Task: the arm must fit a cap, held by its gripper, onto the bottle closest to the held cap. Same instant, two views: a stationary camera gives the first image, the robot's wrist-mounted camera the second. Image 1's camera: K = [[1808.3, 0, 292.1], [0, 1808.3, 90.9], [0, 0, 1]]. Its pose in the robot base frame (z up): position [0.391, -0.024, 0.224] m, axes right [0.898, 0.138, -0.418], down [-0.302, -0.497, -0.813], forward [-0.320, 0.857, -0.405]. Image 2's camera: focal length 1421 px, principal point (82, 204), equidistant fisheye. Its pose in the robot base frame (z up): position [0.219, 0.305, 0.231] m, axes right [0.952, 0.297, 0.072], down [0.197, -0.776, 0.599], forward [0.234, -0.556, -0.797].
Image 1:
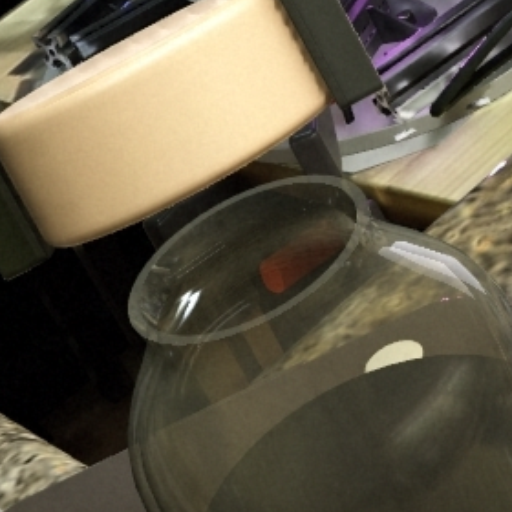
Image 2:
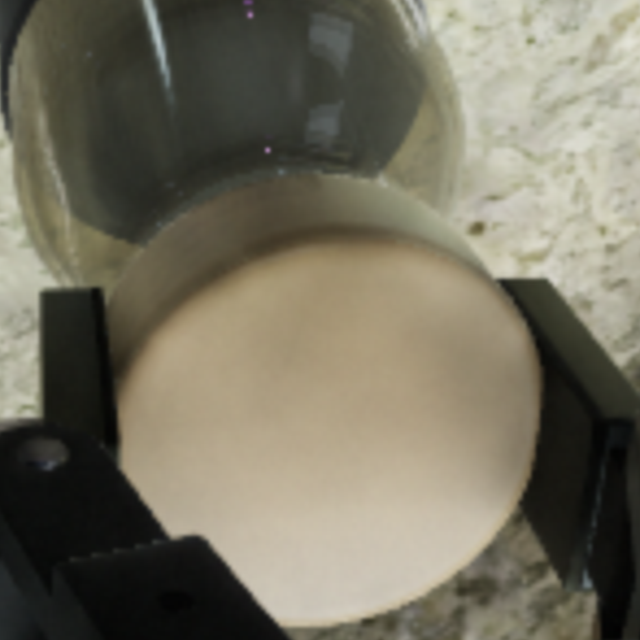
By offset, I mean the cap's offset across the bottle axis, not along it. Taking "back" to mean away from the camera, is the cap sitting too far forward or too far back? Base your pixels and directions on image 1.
too far back
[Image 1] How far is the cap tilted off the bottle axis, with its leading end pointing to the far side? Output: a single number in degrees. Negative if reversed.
-17
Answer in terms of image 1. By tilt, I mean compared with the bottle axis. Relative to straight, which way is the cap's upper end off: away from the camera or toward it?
Its upper end is off away from the camera.
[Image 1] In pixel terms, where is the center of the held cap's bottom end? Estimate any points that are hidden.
(195, 168)
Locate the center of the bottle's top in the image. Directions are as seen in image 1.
(246, 255)
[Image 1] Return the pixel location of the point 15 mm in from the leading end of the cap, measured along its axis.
(148, 82)
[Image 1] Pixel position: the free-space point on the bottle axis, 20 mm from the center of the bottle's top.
(189, 151)
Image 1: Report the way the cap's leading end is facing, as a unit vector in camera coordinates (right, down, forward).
[0.47, 0.87, 0.12]
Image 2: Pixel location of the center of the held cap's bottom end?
(297, 363)
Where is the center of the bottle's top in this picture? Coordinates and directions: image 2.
(278, 293)
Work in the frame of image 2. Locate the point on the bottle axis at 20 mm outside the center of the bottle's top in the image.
(307, 401)
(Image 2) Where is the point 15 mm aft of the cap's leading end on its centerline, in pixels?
(320, 423)
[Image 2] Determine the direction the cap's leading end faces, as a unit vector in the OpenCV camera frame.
[-0.04, -0.34, 0.94]
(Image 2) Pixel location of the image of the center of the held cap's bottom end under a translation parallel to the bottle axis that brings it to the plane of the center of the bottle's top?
(274, 279)
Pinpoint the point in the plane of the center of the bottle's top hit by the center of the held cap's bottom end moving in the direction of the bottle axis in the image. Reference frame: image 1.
(240, 249)
